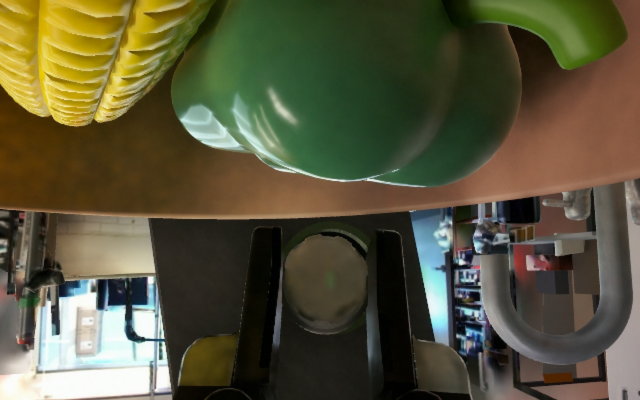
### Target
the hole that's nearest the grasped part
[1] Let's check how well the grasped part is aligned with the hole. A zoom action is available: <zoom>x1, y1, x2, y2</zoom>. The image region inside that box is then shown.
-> <zoom>180, 160, 410, 390</zoom>
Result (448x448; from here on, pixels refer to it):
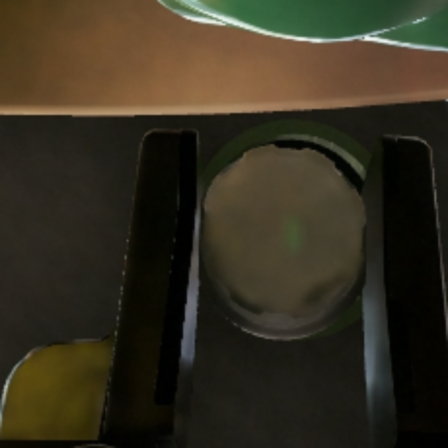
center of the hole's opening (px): (295, 228)
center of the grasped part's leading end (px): (282, 245)
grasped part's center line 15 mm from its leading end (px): (282, 238)
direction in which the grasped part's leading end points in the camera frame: [0.01, 0.22, 0.97]
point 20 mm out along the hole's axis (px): (298, 233)
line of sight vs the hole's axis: 3°
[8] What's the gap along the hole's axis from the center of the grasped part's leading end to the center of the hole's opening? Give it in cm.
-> Hard to tell when looking along the axis: probably 0.3 to 1.9 cm. A side view would help.
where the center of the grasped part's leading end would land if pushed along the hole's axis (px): (281, 241)
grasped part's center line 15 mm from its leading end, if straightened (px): (283, 251)
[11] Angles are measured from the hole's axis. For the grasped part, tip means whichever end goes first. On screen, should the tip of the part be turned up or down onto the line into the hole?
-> up
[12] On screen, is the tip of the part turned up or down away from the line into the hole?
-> down
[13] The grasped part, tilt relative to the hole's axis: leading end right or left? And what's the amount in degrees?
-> 1° right
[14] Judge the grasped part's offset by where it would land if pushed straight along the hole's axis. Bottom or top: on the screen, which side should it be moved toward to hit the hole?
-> top
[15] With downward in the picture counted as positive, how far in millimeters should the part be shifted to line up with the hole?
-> -2 mm
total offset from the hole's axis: 0.3 cm
